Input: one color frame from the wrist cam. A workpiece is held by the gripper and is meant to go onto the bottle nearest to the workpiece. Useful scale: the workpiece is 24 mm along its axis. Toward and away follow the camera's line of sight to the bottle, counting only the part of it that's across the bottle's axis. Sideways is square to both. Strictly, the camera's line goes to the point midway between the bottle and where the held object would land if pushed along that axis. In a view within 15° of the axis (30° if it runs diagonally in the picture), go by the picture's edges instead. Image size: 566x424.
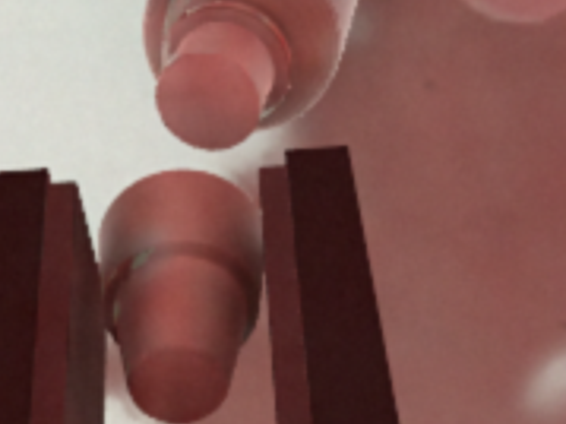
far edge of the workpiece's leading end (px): (153, 304)
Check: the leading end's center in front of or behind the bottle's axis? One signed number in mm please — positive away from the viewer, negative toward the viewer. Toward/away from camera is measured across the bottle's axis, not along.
5.6
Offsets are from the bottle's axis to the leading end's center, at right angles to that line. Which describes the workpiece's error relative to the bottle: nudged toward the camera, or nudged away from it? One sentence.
It's nudged away from the camera.
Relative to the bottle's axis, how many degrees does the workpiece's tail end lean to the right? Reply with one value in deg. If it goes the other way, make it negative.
13
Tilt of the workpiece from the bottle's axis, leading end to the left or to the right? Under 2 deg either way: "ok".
left
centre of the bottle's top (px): (207, 102)
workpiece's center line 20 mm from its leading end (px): (179, 358)
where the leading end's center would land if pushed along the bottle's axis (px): (221, 150)
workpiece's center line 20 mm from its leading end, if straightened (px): (134, 349)
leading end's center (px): (183, 238)
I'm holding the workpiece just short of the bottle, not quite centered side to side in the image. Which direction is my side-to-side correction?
Leftward.
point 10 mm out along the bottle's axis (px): (188, 139)
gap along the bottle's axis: 21.0 mm
